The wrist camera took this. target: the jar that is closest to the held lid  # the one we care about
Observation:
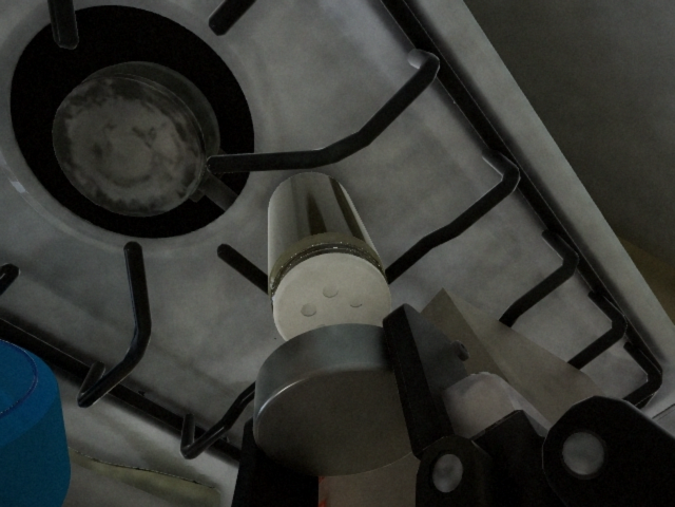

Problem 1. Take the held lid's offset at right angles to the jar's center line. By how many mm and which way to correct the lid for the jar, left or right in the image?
2.4 mm right
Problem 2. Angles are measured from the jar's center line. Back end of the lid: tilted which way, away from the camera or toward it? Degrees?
Away from the camera, 8°
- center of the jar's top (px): (333, 311)
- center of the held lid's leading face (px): (341, 383)
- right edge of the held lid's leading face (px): (424, 367)
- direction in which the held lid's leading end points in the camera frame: [-0.11, -0.57, 0.81]
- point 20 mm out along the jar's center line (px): (343, 351)
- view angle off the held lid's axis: 53°
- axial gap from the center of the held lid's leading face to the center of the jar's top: 31.8 mm
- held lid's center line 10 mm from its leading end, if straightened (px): (347, 413)
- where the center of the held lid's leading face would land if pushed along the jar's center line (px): (326, 313)
